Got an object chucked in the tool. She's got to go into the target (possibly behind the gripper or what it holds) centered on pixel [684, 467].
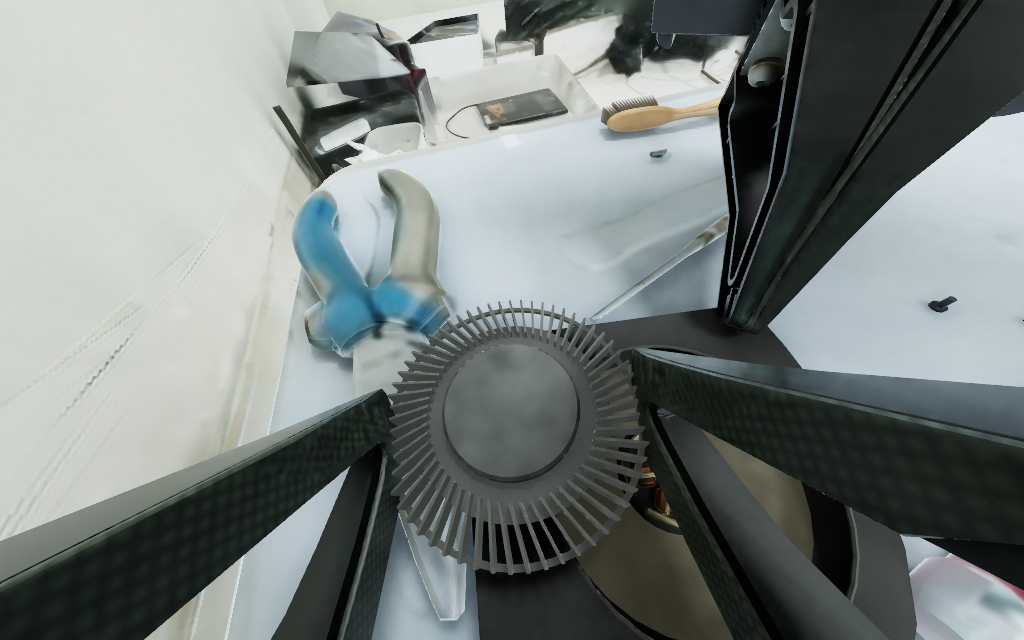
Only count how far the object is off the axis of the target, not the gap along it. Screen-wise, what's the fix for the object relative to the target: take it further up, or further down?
Take it further down on the screen.
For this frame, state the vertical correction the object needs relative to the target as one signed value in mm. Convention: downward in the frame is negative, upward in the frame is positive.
-12.1 mm
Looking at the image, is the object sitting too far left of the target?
Yes
